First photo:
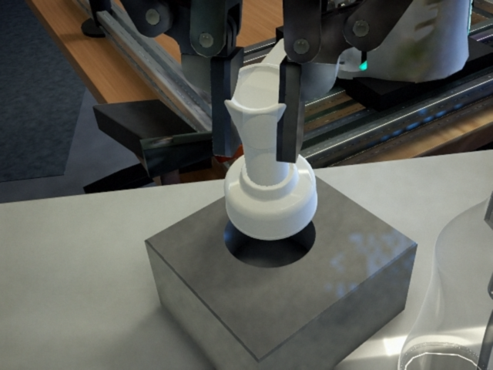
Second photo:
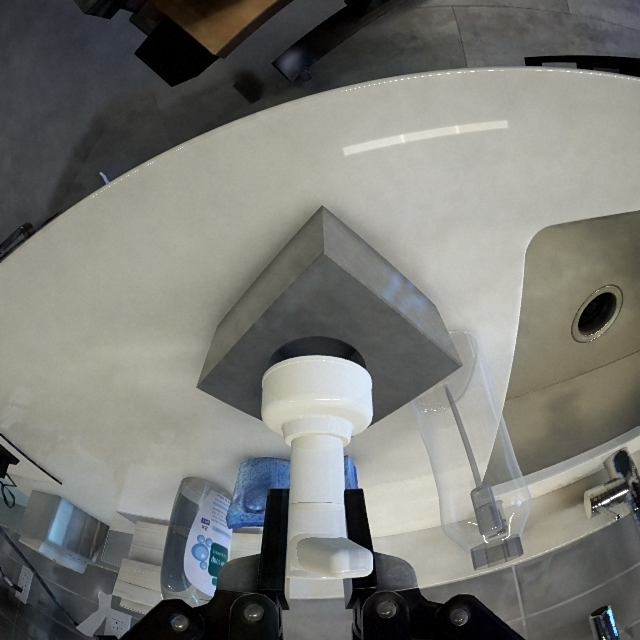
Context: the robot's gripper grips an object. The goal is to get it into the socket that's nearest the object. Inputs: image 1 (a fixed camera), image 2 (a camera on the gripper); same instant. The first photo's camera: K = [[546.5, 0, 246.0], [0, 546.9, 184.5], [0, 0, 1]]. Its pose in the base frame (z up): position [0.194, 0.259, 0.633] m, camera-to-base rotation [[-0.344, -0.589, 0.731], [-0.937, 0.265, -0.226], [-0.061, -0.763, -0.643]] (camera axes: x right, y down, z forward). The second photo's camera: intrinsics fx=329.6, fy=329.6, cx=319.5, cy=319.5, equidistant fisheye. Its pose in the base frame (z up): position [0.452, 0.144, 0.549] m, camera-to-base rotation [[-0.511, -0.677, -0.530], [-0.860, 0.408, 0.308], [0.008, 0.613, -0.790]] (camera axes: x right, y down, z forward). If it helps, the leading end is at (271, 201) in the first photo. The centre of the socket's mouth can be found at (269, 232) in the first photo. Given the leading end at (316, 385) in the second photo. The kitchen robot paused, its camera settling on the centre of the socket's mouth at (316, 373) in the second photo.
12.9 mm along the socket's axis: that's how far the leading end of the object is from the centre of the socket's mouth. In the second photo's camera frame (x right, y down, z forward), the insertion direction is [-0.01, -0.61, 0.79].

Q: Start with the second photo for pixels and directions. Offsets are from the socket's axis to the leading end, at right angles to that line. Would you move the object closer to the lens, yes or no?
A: No
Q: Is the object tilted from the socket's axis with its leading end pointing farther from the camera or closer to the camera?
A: closer
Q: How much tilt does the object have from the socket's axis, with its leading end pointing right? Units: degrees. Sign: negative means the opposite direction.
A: 0.5
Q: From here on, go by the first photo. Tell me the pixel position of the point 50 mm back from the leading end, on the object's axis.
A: (261, 125)
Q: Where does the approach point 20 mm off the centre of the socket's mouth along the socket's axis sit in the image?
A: (268, 200)
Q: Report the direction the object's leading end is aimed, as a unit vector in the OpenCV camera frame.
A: [0.11, 0.61, 0.79]
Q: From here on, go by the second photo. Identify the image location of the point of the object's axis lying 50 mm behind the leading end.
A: (316, 517)
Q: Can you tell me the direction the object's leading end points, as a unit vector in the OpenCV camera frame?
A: [0.00, -0.77, 0.64]
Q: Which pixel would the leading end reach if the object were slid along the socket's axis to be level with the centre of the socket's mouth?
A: (316, 361)
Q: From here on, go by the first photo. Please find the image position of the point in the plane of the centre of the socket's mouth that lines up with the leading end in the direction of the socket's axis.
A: (272, 221)
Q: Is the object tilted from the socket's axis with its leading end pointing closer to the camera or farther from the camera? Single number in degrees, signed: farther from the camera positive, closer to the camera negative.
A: 12.1
